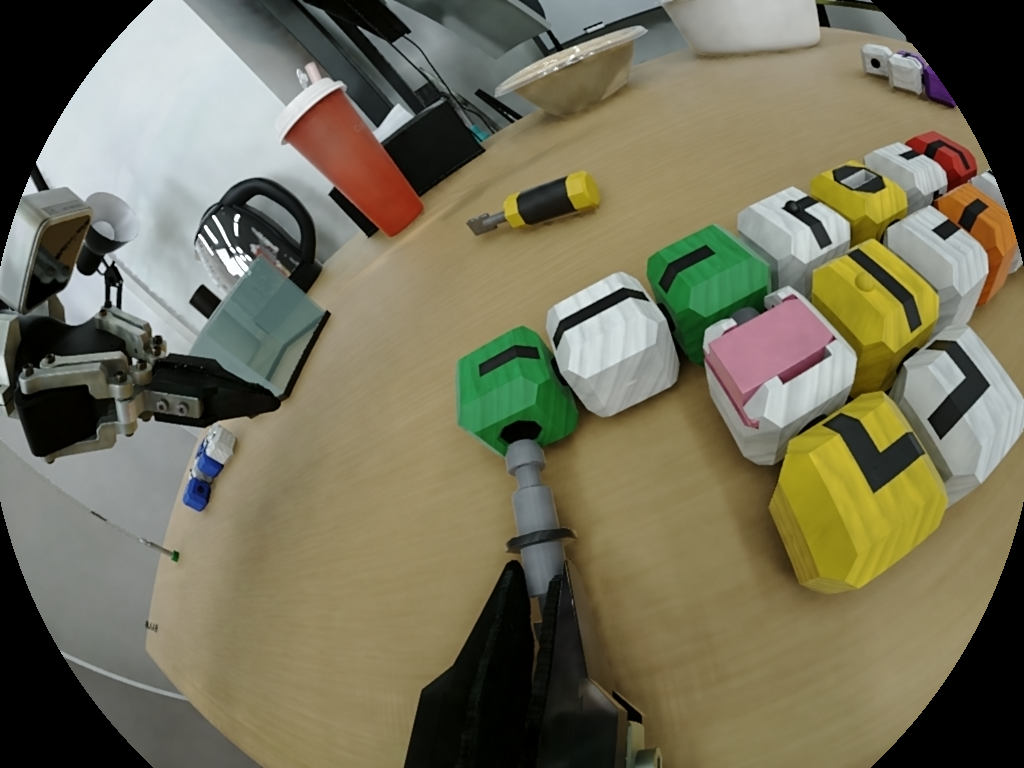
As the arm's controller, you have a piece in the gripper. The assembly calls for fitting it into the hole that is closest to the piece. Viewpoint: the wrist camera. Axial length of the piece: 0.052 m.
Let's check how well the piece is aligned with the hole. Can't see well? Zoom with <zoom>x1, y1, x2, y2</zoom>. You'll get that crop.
<zoom>430, 390, 630, 590</zoom>
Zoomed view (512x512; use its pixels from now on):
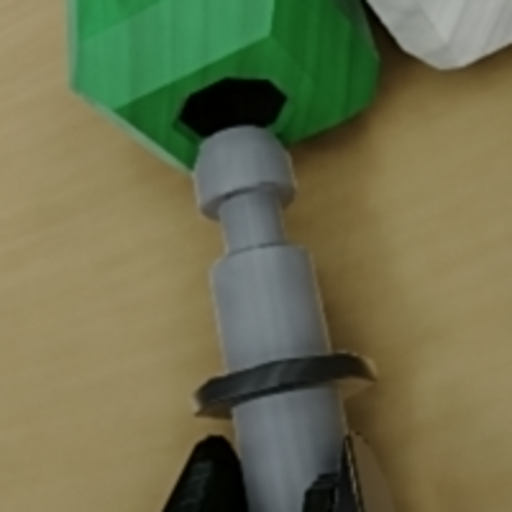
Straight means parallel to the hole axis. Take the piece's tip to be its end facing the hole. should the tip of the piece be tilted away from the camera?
yes
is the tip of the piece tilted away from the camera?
no
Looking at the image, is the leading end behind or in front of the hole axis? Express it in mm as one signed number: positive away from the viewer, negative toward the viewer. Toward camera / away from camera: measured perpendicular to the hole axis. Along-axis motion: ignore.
0.2
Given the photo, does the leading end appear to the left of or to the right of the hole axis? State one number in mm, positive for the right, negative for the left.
-0.1
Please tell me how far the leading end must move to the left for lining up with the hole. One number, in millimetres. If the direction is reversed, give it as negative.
-0.1
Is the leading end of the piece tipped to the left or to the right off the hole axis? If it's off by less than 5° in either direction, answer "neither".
neither
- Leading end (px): (237,141)
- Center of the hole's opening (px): (233,113)
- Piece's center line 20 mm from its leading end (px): (272,328)
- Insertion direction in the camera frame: [-0.14, -0.73, 0.66]
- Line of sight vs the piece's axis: 65.0°
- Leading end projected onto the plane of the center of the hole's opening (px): (232,114)
